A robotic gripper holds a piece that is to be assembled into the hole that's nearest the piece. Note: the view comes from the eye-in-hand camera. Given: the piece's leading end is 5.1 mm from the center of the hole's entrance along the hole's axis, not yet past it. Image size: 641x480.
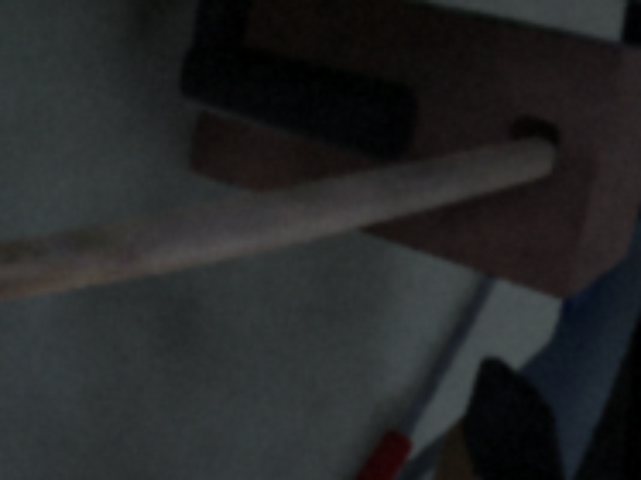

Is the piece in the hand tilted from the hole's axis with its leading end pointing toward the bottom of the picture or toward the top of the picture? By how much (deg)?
0°
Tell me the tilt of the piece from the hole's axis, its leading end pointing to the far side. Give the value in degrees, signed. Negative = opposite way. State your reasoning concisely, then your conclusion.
If it were straight, the piece would be seen about 18° from end-on
It's seen about 24° from end-on
Its rear end leans 24 - 18 = 6° to the far side, so its leading end points to the near side
Answer: -6
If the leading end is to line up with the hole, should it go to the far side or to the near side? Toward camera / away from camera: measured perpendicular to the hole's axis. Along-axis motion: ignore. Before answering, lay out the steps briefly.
Leading end at (539, 156), hole at (531, 144)
Gap along the axis ≈ 5.1 mm
Pushed straight in, it lands at (546, 154)
Its miss has a component of 12.1 px to the near side
Scale that way ≈ 4.04 px/mm
Offset = 12.1 / 4.04 = 3.0 mm
Answer: far side
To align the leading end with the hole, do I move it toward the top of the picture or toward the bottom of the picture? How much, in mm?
up, 2.9 mm
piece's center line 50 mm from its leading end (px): (435, 181)
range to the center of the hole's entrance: 24.5 cm
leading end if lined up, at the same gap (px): (525, 146)
